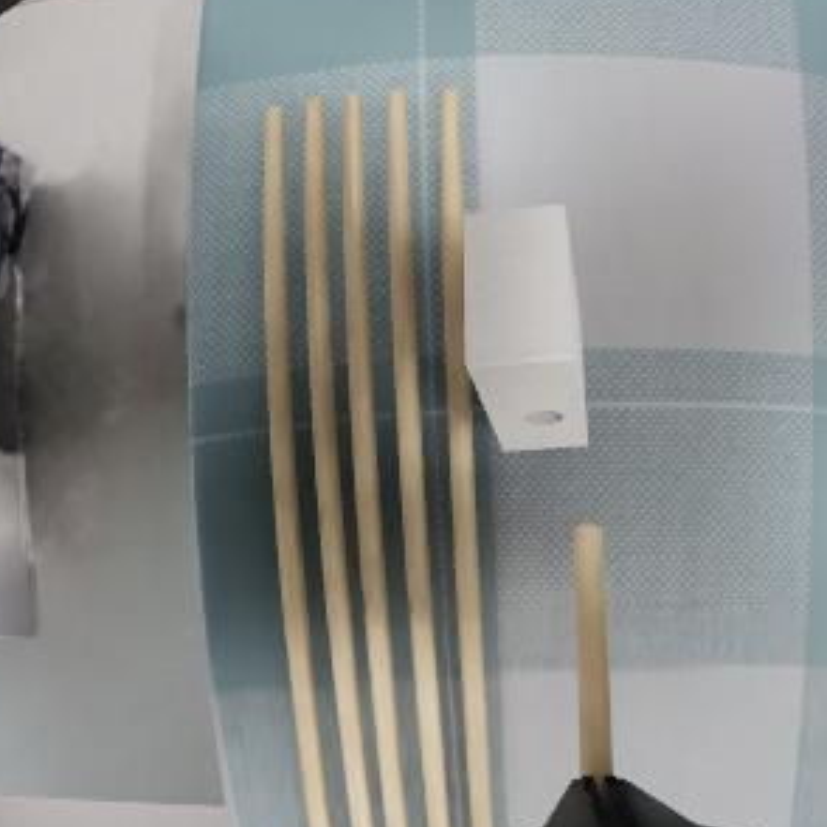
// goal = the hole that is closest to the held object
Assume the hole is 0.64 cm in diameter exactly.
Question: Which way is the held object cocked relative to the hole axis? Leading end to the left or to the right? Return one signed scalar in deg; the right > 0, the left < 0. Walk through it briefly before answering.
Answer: Leading end at (587, 524)
30 mm back along its center line: (594, 719)
If it were straight, that would be at (597, 719)
The difference has a component of 2.0 px to the left
At about 6.66 px/mm, that's 2.0 / 6.66 = 0.3 mm
Its back end leans asin(0.3 / 30) = 1° that way, so its leading end points to the right
So: 1

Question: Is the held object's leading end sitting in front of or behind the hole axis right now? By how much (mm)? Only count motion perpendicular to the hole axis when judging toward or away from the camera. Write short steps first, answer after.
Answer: Leading end at (587, 524), hole at (544, 417)
Gap along the axis ≈ 21.8 mm
Pushed straight in, it lands at (580, 396)
Its miss has a component of 19.7 px toward the viewer
Scale that way ≈ 2.37 px/mm
Offset = 19.7 / 2.37 = 8.3 mm
So: In front, 8.3 mm

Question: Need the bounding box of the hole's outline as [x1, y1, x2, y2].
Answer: [525, 410, 563, 425]

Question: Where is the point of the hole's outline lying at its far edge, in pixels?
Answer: (545, 424)
